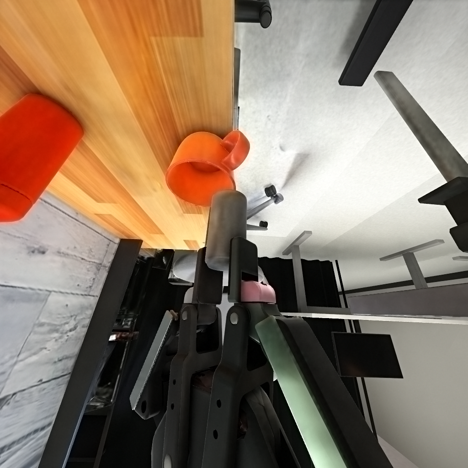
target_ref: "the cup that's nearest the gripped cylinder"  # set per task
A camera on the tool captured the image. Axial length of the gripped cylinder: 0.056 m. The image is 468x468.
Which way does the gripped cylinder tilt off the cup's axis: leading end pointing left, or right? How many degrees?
0.1° right
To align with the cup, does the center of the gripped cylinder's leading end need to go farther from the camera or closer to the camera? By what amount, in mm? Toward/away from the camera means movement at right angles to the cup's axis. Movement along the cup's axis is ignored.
5.2 mm farther
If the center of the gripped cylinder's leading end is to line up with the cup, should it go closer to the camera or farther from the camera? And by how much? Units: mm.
5.2 mm farther
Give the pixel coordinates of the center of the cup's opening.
(201, 188)
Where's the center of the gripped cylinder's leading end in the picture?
(229, 200)
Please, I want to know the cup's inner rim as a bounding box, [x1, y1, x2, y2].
[167, 162, 233, 206]
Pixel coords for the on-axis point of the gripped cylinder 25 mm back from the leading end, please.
(227, 227)
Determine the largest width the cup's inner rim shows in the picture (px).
67
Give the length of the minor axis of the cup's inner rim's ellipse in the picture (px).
42
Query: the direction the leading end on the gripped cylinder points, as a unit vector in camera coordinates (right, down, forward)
[0.04, -0.91, 0.42]
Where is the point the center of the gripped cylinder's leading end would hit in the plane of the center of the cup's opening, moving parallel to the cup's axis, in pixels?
(230, 188)
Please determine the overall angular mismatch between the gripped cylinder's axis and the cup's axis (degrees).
0.1
